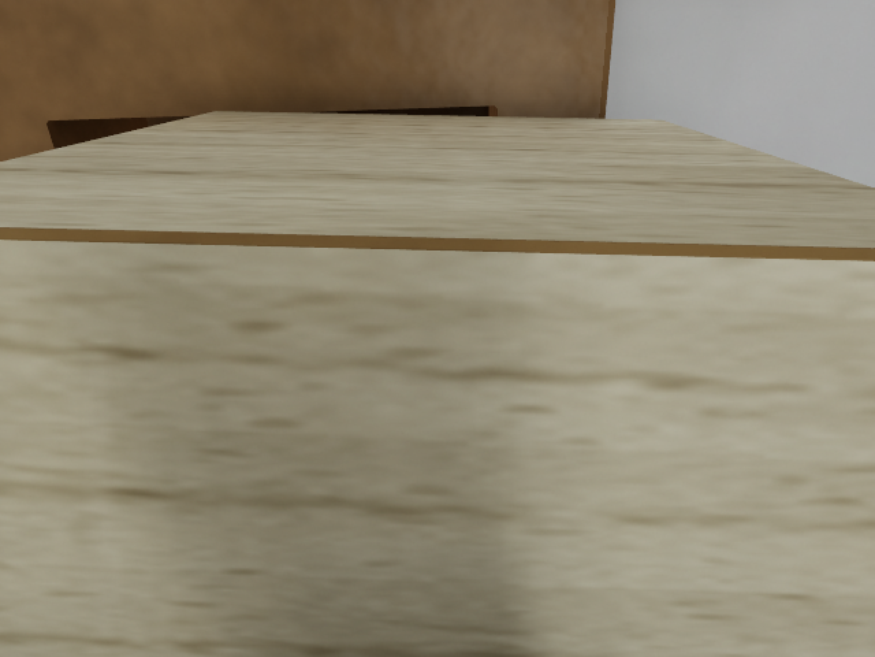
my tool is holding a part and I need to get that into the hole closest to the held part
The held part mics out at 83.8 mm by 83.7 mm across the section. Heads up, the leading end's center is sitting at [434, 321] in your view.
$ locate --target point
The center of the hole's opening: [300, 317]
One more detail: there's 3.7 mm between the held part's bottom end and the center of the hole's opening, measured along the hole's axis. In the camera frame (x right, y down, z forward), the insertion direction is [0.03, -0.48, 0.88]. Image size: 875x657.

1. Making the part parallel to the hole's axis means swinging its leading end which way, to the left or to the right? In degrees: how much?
Left, 1.1°
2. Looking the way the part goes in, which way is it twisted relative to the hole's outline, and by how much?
Clockwise, 2.9°
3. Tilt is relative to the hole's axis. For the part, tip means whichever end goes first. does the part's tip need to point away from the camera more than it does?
no
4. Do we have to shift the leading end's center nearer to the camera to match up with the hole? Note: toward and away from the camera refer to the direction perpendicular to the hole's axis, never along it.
No
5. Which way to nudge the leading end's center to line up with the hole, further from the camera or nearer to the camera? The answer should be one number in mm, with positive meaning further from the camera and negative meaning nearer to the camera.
+10.2
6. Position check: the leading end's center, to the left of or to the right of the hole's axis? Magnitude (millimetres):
Right, 28.1 mm
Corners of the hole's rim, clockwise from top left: [45, 120], [497, 105], [494, 466], [158, 468]
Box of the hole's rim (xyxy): [45, 105, 497, 468]
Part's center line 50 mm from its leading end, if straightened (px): [421, 485]
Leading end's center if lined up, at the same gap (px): [296, 324]
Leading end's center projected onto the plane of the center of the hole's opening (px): [434, 314]
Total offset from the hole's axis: 29.9 mm
